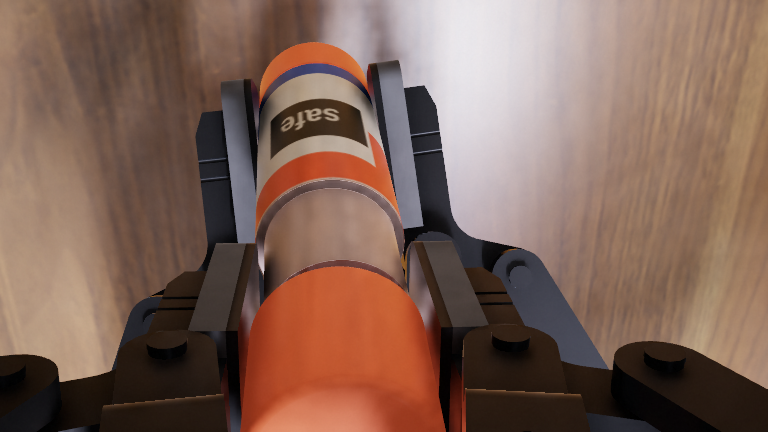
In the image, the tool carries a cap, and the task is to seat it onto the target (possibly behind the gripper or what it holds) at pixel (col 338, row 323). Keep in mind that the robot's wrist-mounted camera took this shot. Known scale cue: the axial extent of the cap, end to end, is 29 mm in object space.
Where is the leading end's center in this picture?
[338, 344]
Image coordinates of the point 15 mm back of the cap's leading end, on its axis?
[341, 403]
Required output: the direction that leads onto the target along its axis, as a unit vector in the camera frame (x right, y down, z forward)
[-0.11, -0.49, 0.86]
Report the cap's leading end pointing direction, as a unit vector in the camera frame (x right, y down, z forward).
[-0.07, -0.42, 0.91]
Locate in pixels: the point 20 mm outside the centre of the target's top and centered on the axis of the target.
[347, 407]
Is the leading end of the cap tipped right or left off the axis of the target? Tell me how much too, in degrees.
1° right
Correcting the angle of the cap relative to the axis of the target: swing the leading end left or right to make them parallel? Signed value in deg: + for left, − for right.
1
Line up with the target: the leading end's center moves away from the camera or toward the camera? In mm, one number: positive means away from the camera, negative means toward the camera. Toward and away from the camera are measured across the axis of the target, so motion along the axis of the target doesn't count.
0.8
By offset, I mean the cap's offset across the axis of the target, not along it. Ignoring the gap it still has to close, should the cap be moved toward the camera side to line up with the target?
No
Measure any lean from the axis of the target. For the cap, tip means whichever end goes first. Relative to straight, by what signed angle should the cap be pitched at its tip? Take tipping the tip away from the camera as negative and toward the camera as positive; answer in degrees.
+5°
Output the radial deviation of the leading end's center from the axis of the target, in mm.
0.9
